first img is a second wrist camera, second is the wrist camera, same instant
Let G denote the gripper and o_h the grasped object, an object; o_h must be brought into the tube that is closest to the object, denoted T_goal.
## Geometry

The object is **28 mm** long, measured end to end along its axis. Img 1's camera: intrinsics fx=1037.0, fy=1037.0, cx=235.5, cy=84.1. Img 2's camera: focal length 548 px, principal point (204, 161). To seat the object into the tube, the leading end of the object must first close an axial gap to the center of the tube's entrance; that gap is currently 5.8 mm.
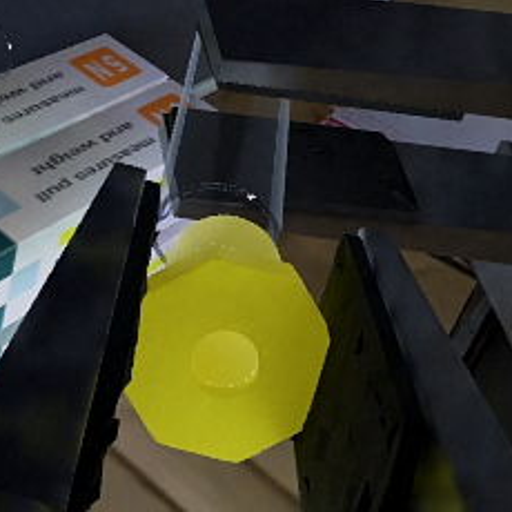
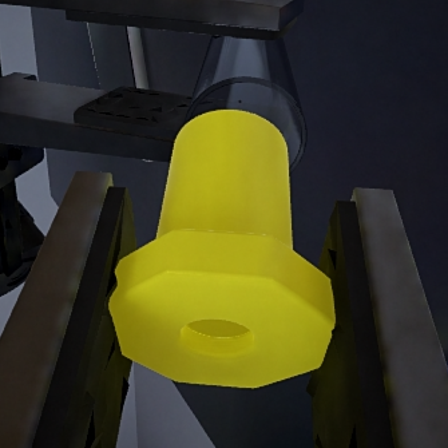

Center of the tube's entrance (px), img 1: (214, 238)
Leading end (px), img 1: (223, 269)
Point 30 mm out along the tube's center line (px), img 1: (189, 400)
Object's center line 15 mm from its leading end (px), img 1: (224, 314)
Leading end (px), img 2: (230, 152)
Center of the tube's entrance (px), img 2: (244, 138)
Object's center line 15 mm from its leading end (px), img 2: (224, 236)
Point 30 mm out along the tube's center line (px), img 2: (241, 247)
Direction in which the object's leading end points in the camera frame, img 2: [0.08, -0.70, 0.71]
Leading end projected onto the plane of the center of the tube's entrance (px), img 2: (231, 136)
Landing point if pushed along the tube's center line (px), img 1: (227, 242)
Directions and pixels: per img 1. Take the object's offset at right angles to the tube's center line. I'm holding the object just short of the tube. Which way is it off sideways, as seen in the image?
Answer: Right.
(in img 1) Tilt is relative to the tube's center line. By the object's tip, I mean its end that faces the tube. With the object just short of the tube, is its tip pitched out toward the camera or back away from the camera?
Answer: Back away from the camera
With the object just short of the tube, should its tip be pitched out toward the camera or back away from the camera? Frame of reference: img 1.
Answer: Out toward the camera
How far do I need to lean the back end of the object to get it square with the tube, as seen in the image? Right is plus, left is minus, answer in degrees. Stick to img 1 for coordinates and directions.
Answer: -3°
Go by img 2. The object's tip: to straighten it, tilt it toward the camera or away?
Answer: Away, by 20°.
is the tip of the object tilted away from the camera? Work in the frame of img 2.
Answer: no
